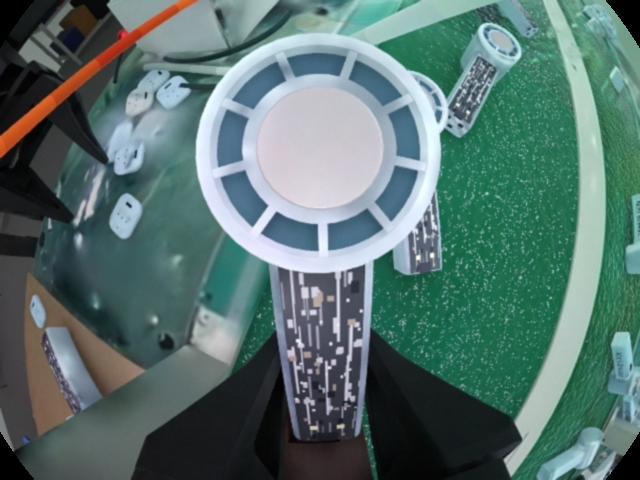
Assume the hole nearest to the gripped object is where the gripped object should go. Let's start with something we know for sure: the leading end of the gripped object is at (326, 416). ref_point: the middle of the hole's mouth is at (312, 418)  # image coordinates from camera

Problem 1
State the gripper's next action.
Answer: Shift the gripped object 6.6 mm left and 1.8 mm farther from the camera. Then guide it straight in.
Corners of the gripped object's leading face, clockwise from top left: (295, 395), (353, 392), (361, 438), (293, 441)
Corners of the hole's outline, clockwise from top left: (283, 397), (341, 396), (348, 441), (278, 443)
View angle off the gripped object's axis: 37 degrees
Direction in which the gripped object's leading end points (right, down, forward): [0.03, 0.97, 0.24]
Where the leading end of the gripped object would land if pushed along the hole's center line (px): (326, 421)
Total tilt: 2 degrees
